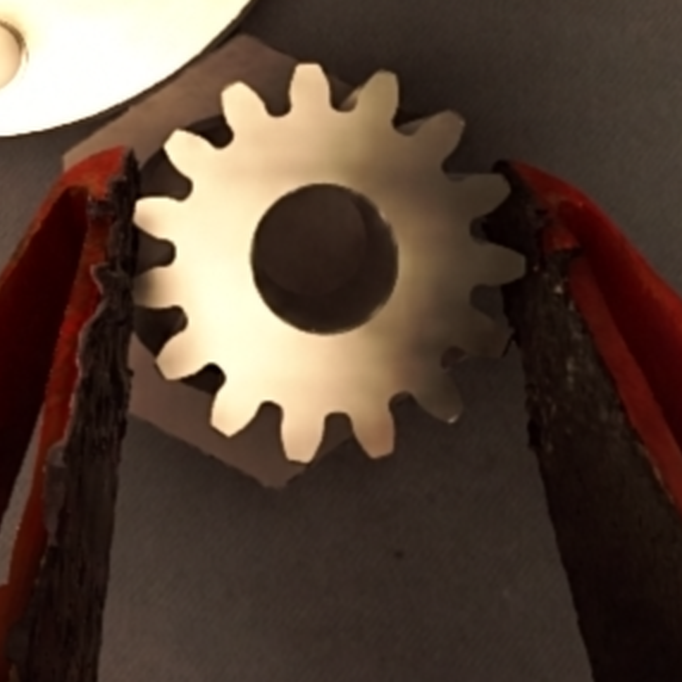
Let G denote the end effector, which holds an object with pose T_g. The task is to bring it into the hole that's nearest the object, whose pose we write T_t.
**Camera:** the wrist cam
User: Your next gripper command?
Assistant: Swing the object's tail end 3° up in the image, pivoting on its leading end. Move the object 7.1 mm left and 2.6 mm down in the image. Then guide it straight in.
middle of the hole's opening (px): (258, 252)
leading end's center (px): (310, 238)
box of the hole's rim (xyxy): [115, 107, 406, 403]
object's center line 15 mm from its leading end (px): (317, 249)
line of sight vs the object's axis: 6°
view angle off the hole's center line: 3°
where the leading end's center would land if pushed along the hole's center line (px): (305, 235)
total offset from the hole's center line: 7.5 mm
